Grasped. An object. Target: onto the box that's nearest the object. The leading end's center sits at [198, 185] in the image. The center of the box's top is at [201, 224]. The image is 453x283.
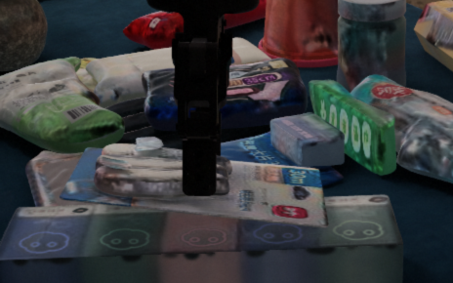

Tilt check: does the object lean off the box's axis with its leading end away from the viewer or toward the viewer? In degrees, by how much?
Toward, 8.7°
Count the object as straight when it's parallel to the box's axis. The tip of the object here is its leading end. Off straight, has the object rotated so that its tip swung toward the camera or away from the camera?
Toward the camera
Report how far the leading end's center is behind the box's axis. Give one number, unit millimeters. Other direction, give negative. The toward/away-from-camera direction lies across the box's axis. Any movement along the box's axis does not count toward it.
5.3
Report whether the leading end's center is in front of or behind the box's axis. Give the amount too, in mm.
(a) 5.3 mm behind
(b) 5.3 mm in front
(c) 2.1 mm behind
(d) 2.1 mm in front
a
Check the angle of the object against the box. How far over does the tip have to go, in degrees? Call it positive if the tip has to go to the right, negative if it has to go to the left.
+8.7°
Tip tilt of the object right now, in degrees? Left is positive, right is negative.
+8.7°
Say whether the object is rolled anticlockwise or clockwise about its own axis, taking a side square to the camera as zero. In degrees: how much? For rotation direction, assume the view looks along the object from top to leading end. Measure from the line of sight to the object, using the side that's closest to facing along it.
Clockwise, 2.1°
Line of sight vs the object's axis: 72.2°
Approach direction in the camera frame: [0.02, 0.91, 0.42]
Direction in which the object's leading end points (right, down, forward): [-0.11, 0.96, 0.26]
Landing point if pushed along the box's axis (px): [201, 221]
